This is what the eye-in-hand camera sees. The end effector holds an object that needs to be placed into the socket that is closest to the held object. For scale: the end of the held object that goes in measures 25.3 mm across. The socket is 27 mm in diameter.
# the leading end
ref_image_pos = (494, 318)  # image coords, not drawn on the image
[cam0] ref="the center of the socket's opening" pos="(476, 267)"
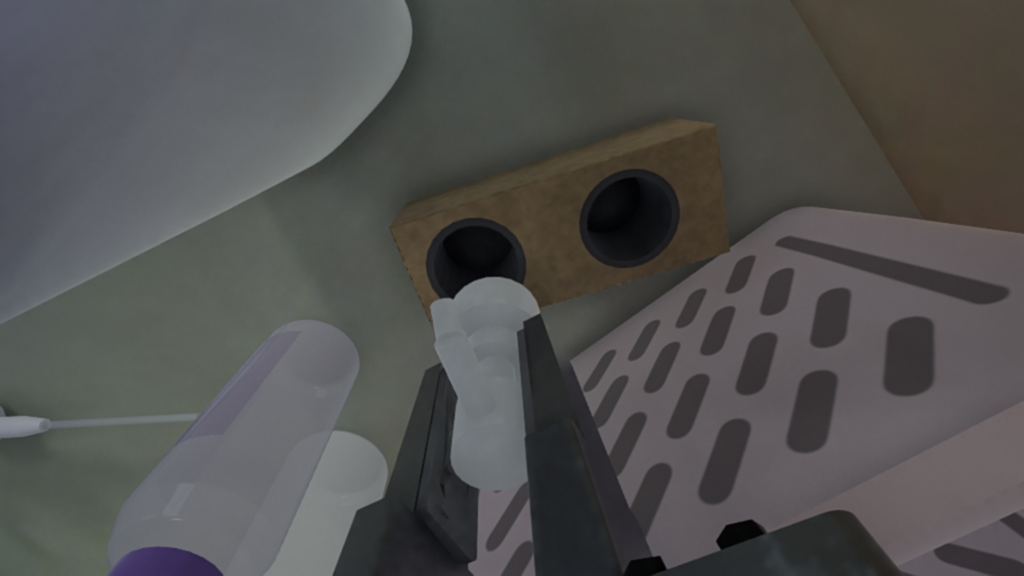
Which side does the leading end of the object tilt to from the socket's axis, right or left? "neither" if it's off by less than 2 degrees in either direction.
neither
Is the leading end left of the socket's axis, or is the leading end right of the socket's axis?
right
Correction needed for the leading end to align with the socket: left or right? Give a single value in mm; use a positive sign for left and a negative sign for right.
5
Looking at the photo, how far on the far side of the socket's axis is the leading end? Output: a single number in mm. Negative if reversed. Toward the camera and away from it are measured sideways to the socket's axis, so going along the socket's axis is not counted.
6
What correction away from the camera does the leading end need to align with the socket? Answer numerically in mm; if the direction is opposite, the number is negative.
-6
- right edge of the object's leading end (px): (540, 318)
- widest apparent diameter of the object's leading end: 91 px
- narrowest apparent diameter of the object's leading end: 81 px
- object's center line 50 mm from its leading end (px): (493, 448)
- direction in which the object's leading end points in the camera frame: [-0.03, -0.39, 0.92]
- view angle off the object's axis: 27 degrees
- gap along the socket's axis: 23 mm
